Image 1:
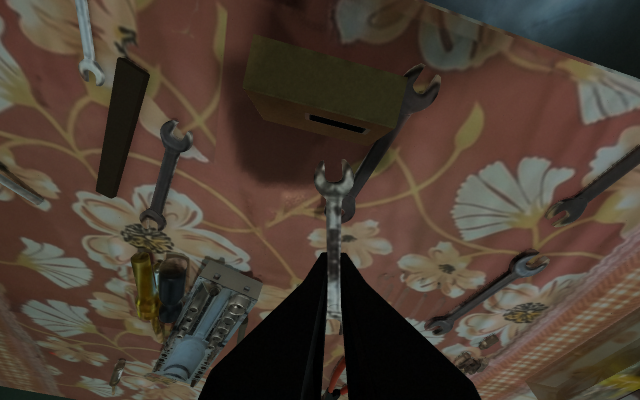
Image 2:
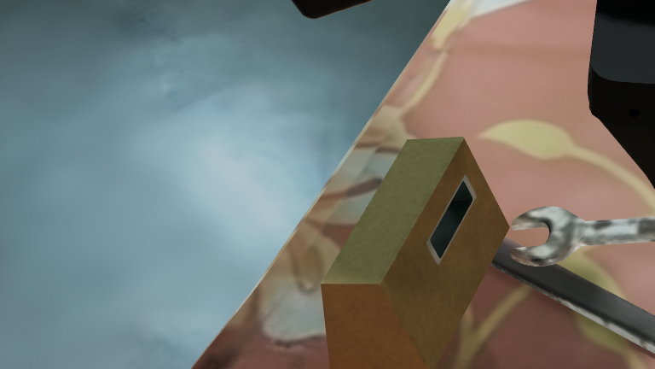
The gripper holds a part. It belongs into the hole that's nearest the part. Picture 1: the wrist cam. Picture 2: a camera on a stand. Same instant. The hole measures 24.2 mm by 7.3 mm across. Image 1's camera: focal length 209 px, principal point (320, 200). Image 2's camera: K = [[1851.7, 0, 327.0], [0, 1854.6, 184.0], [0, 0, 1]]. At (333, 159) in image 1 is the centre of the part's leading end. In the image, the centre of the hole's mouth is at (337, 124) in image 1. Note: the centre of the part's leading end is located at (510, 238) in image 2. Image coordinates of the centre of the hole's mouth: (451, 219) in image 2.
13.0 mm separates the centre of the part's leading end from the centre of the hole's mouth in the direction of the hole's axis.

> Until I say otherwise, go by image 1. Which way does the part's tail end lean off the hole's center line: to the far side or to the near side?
Far side
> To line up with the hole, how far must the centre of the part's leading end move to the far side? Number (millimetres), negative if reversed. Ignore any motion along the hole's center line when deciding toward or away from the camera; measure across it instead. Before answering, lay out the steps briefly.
Image 1: leading end at (333, 159), hole at (337, 124)
Image 2: leading end at (510, 238), hole at (451, 219)
Let g be the gap along the axis, d the offset away from image 1's camera, and s the offset to the right in image 1
s ≈ 2.1 mm
In image 1 it looks 15.6 mm out along the axis: 0.95 g + 0.3 d = 15.6
In image 2 it looks 5.6 mm across the axis (down is positive): 0.68 d - 0.74 s = 5.6
Solving: g = 13.1 mm, d = 10.5 mm
=> -10.5
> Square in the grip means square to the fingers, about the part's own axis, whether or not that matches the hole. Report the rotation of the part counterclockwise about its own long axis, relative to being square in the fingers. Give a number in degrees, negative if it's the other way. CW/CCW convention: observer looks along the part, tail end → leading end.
1
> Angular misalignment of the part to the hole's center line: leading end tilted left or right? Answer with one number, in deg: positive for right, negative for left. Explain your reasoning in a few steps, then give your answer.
Leading end at (333, 159)
50 mm back along its center line: (333, 254)
If it were straight, that would be at (310, 259)
The difference has a component of 22.3 px right
At about 1.95 px/mm, that's 22.3 / 1.95 = 11.4 mm
Its tail end leans asin(11.4 / 50) = 13° that way, so its leading end points left
=> -13
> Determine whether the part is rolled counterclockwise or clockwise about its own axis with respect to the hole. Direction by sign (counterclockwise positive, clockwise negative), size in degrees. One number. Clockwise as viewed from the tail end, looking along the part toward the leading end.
7
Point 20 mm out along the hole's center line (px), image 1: (326, 170)
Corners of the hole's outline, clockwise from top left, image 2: (463, 179), (473, 199), (440, 259), (429, 240)
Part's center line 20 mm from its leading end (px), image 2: (582, 234)
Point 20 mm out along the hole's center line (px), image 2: (514, 217)
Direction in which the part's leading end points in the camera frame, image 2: [-0.94, 0.07, 0.33]
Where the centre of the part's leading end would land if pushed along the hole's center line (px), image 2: (470, 239)
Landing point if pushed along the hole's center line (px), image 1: (339, 132)
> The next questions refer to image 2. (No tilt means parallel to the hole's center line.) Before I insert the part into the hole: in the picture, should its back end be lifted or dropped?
Dropped
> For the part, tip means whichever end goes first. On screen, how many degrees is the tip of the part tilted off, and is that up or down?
2°, down
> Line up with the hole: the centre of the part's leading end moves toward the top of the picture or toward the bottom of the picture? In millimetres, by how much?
5.5 mm up
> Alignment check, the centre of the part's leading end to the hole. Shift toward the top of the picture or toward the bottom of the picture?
Up
